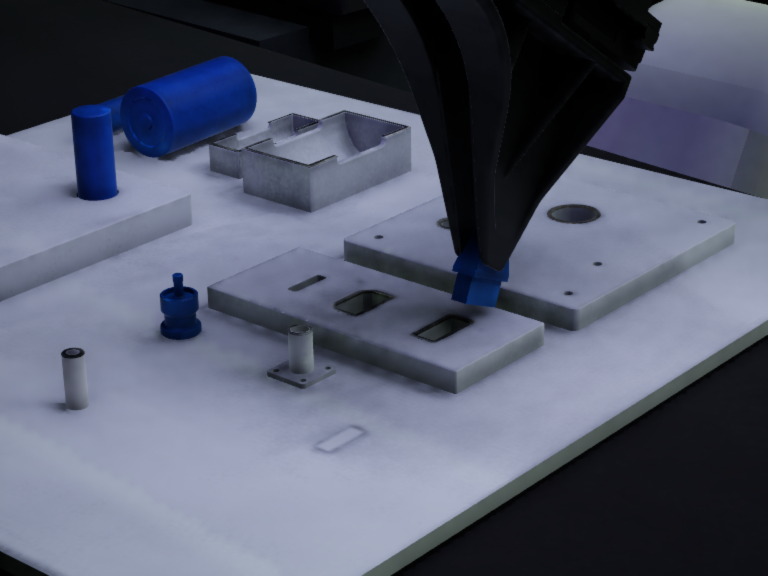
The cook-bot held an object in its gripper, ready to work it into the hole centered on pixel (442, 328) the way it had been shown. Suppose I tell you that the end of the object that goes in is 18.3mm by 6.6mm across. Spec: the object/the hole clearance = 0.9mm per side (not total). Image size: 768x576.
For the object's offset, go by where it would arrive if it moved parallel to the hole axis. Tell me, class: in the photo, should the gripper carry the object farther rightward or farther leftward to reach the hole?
It should carry it farther leftward.
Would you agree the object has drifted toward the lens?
No
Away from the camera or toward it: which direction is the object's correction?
Toward the camera.
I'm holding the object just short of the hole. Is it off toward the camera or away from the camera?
It's off away from the camera.
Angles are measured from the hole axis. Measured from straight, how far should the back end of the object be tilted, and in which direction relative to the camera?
18.7°, toward the camera
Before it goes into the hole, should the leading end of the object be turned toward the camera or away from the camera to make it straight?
away
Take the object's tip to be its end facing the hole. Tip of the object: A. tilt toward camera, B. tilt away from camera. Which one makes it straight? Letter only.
B
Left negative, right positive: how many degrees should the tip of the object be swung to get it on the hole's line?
14.0°
